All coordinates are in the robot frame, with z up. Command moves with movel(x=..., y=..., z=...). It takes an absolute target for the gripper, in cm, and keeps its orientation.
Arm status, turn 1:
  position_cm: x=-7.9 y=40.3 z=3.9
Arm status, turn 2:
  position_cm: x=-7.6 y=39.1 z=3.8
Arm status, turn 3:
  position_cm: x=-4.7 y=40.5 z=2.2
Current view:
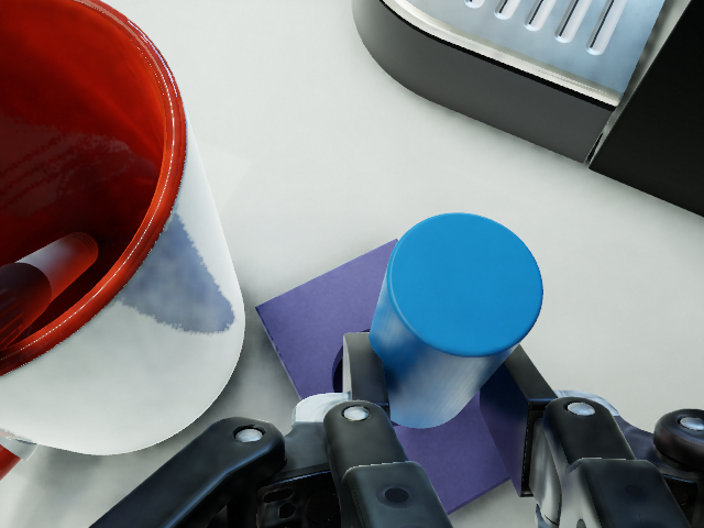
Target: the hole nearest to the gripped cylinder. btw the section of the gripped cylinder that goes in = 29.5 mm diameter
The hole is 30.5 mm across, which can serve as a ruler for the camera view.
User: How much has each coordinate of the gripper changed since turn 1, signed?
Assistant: x=3.2 y=0.2 z=-1.7
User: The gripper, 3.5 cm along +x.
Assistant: movel(x=-1.2, y=40.5, z=2.2)
